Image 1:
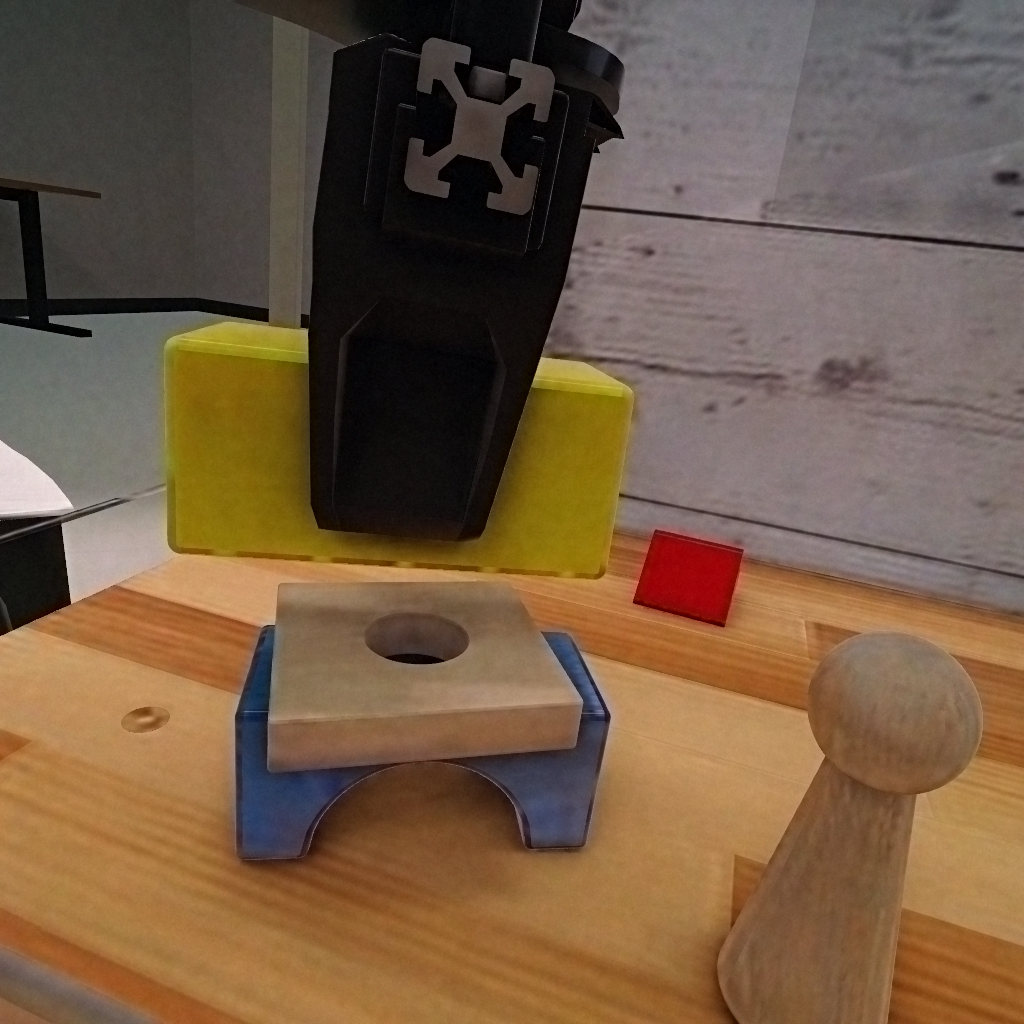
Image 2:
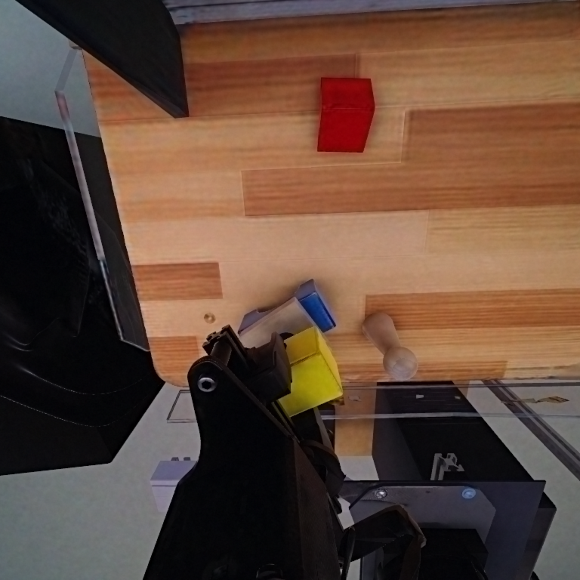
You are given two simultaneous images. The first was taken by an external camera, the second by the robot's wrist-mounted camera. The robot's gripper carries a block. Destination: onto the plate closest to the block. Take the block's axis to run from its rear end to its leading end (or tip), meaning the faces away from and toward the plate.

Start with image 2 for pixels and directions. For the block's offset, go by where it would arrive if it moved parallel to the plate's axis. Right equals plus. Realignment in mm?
2.4 mm
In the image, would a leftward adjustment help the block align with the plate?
No
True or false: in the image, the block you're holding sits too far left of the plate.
True
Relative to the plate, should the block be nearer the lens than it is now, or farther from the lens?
Nearer
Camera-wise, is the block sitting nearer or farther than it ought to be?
farther
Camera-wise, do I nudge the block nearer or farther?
nearer
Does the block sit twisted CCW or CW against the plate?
It sits twisted 8° CW.
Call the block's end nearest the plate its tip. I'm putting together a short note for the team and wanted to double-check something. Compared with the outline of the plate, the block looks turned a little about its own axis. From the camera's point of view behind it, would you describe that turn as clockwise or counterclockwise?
Clockwise
